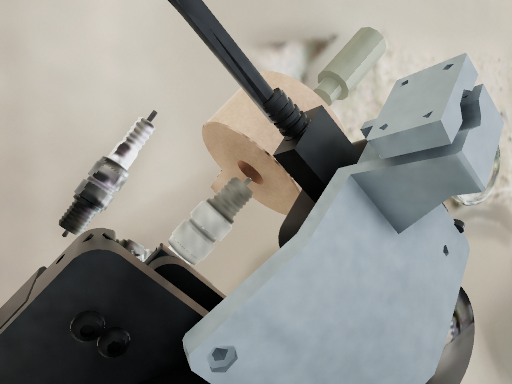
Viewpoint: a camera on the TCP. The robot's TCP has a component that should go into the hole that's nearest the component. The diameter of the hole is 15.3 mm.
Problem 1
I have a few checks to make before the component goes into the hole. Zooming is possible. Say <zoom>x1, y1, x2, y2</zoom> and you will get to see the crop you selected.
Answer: <zoom>160, 130, 290, 260</zoom>
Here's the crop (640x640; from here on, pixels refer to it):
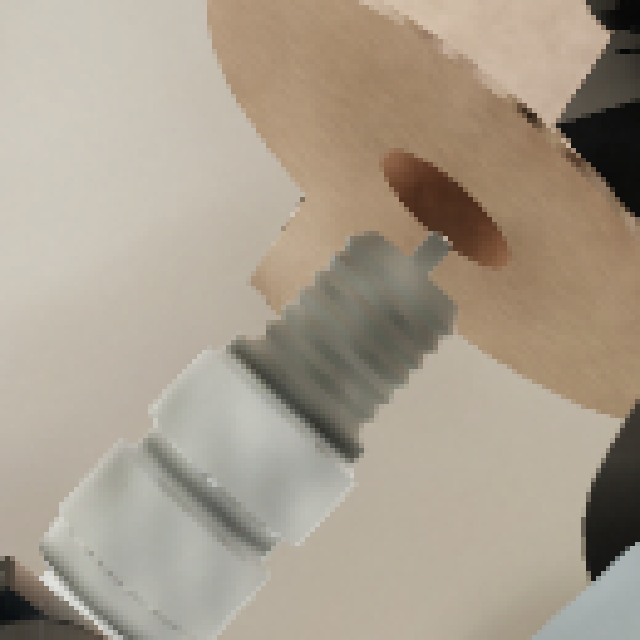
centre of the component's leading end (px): (446, 236)
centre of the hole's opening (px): (444, 209)
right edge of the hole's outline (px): (507, 266)
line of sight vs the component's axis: 84.8°
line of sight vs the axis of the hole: 71.0°
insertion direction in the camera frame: [0.63, -0.72, 0.30]
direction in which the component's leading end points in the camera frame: [0.67, -0.74, 0.07]
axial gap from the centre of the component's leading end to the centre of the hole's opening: 1.2 mm
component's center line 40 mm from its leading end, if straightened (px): (151, 567)
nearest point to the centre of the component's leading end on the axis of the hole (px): (436, 219)
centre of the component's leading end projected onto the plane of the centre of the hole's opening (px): (454, 227)

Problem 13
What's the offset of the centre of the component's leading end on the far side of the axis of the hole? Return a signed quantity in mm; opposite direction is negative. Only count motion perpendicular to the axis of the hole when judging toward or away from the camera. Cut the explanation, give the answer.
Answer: 1.8

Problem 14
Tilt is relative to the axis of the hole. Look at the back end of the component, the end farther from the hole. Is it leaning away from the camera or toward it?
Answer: Away

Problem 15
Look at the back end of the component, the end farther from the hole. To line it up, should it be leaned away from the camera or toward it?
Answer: Toward it
